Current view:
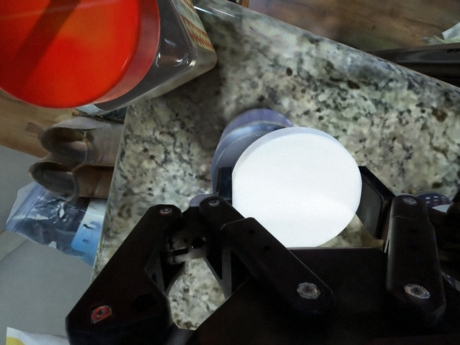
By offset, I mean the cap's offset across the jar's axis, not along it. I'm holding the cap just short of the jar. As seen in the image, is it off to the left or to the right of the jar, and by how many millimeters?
To the right, 14.6 mm

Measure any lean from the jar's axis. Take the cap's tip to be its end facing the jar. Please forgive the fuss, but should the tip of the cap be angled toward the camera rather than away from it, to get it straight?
No

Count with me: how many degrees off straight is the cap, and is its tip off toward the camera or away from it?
2.6 degrees, toward the camera.
